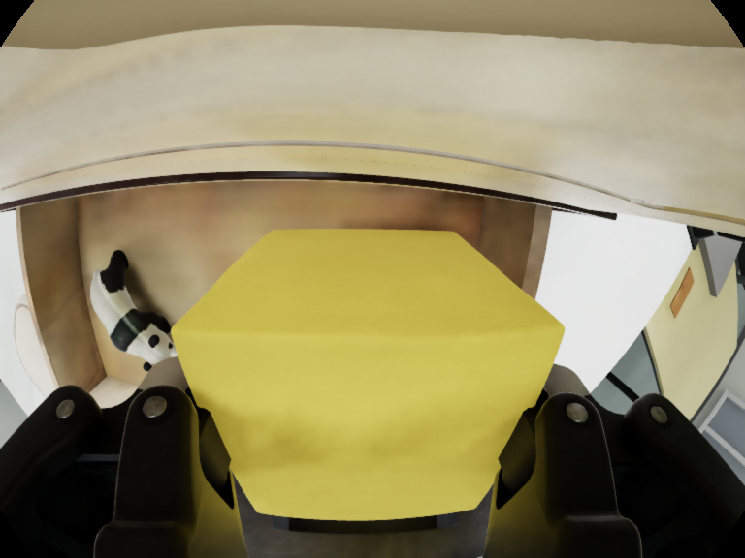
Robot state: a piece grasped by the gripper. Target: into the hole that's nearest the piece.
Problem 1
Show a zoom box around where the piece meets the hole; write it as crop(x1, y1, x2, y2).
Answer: crop(170, 158, 570, 558)
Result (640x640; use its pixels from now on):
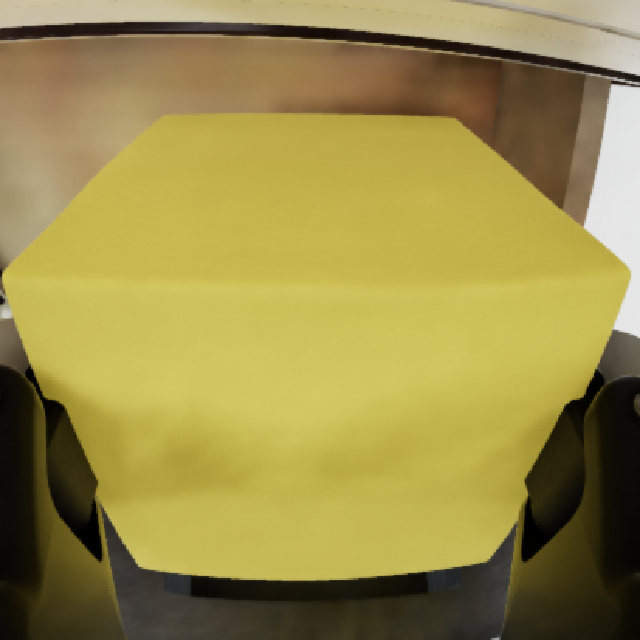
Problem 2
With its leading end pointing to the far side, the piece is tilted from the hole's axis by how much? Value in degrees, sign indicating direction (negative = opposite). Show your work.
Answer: If it were straight, the piece would be seen about 21° from end-on
It's seen about 37° from end-on
Its tail end leans 37 - 21 = 16° to the far side, so its leading end points to the near side
So: -16
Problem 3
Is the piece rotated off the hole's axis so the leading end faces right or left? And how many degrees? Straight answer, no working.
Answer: 3° right
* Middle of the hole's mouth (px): [310, 466]
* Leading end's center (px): [310, 447]
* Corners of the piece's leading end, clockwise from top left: [191, 350], [422, 349], [488, 564], [138, 571]
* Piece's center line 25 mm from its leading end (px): [310, 360]
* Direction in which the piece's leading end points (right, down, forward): [-0.02, 0.92, 0.38]
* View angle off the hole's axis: 19°
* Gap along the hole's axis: 12.0 mm
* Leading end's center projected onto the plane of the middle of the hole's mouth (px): [308, 466]
